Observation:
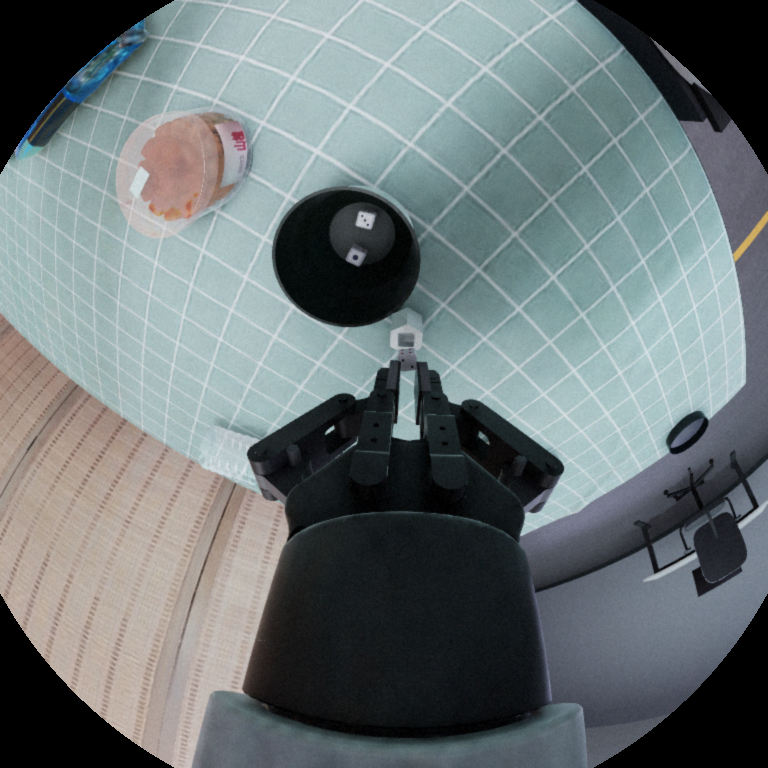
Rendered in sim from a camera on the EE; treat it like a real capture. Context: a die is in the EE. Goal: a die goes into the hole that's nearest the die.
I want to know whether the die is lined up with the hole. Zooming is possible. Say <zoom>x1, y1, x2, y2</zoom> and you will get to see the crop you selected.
<zoom>360, 300, 460, 400</zoom>
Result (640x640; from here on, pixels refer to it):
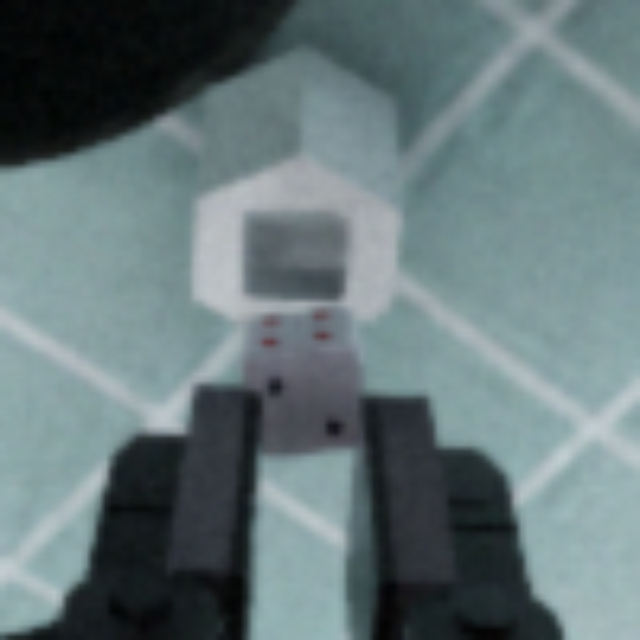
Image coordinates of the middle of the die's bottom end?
[304, 355]
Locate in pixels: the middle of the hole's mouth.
[295, 256]
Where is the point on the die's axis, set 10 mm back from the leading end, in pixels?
[304, 400]
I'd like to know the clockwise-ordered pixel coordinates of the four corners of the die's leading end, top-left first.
[240, 311], [353, 297], [367, 398], [257, 412]
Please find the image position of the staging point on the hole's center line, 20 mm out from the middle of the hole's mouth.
[292, 357]
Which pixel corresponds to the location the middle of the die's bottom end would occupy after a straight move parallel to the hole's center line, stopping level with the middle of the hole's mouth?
[307, 208]
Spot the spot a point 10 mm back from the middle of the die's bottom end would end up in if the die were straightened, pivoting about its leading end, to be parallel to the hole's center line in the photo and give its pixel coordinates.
[303, 415]
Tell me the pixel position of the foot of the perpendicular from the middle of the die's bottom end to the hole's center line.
[290, 405]
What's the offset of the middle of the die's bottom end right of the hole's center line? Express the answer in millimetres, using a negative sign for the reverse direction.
1.3
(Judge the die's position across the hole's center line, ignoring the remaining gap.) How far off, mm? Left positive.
-1.3 mm
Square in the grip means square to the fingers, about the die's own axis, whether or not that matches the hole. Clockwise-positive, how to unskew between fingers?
+10.7°
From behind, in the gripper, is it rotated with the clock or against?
against
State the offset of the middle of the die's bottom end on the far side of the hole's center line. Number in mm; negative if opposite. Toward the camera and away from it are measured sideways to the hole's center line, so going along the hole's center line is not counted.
-6.3
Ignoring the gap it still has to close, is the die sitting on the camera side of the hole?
Yes
